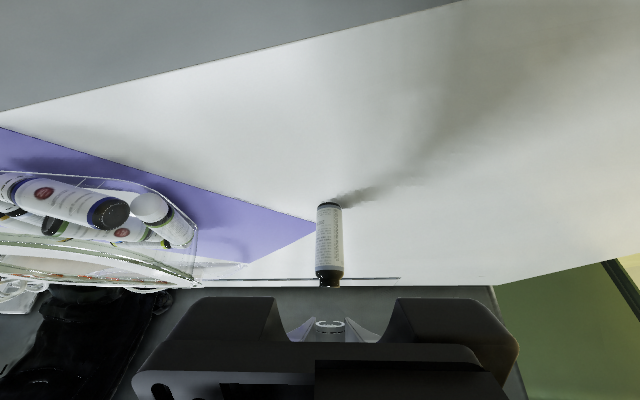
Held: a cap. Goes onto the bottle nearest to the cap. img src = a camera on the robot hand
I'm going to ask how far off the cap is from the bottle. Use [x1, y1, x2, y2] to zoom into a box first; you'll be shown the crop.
[270, 270, 370, 370]
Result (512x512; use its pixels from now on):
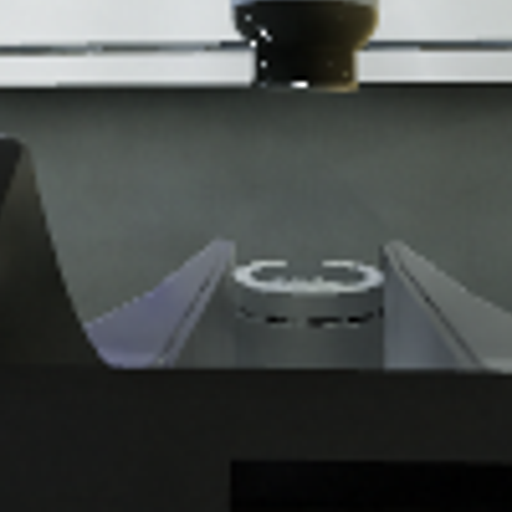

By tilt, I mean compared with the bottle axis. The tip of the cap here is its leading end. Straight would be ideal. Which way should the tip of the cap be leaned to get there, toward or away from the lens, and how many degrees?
Away from the lens, 9°

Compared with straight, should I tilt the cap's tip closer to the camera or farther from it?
Farther from the camera.

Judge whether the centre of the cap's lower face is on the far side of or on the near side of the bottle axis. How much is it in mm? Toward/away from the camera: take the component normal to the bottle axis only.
Unclear from this view: somewhere between 12.0 mm to the near side and 15.0 mm to the far side. I'd look again from closer, or from another side.

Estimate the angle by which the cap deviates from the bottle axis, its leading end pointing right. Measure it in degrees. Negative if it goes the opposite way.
0
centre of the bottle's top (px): [305, 86]
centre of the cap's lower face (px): [308, 274]
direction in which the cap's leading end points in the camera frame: [0.01, -0.93, 0.36]
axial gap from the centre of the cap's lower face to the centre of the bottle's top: 24.4 mm
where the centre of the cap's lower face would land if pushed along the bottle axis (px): [307, 84]
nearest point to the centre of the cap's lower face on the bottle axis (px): [305, 274]
